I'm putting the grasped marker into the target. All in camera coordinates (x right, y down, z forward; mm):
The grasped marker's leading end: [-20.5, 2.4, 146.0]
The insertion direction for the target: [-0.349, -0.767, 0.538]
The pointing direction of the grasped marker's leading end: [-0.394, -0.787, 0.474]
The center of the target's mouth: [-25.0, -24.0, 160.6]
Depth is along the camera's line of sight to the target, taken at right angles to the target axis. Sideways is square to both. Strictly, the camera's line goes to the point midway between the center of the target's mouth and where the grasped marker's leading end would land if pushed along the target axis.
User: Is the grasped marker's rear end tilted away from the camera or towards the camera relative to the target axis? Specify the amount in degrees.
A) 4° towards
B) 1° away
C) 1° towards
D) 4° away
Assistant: D
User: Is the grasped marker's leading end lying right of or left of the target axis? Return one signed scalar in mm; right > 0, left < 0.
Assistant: -6.6
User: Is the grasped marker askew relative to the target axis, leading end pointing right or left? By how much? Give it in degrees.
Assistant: Left, 2°
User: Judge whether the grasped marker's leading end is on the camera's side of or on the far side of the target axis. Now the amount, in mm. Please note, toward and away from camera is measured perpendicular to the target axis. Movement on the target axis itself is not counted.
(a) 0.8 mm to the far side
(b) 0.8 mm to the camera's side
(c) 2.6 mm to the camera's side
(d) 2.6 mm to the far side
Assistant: d
